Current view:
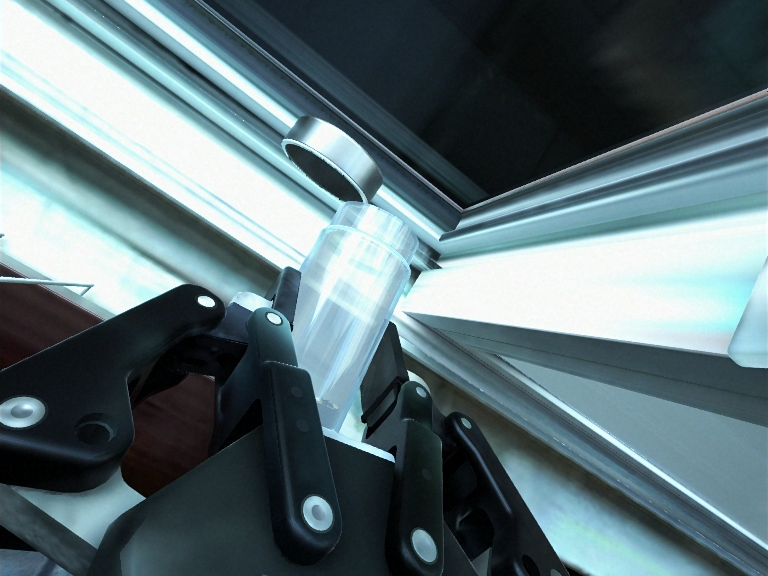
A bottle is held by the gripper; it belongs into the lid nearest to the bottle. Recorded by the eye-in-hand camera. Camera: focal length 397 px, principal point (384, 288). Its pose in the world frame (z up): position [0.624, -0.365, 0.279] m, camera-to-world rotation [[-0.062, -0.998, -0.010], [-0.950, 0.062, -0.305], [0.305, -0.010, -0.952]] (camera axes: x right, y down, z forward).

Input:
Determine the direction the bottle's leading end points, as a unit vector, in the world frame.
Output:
[0.84, -0.52, -0.12]

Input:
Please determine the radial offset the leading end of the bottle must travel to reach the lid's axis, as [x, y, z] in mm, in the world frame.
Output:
[19.2, 24.5, -5.2]

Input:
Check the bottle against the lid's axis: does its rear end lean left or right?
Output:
Right

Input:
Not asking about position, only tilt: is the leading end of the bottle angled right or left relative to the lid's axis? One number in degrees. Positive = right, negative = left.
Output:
-6

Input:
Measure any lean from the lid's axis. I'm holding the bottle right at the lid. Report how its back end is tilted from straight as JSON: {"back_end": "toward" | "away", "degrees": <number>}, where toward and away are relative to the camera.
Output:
{"back_end": "toward", "degrees": 11}

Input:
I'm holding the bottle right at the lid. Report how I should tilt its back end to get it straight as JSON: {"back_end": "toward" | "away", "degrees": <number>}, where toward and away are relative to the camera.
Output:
{"back_end": "away", "degrees": 11}

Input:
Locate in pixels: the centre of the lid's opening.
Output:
(324, 176)

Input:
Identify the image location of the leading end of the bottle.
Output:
(378, 227)

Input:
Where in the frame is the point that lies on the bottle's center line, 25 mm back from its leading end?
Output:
(354, 277)

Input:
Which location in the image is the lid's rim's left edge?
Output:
(284, 147)

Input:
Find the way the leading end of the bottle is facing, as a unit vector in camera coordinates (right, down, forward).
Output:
[0.41, -0.87, 0.27]

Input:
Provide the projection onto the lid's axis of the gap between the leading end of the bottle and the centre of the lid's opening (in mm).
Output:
5 mm

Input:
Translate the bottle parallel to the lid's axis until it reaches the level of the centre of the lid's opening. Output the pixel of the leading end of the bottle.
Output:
(384, 218)

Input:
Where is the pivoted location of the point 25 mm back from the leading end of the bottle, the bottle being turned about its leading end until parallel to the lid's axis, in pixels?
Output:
(346, 275)

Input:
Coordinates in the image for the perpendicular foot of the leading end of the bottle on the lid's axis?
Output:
(317, 186)

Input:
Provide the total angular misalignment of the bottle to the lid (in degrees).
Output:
12°
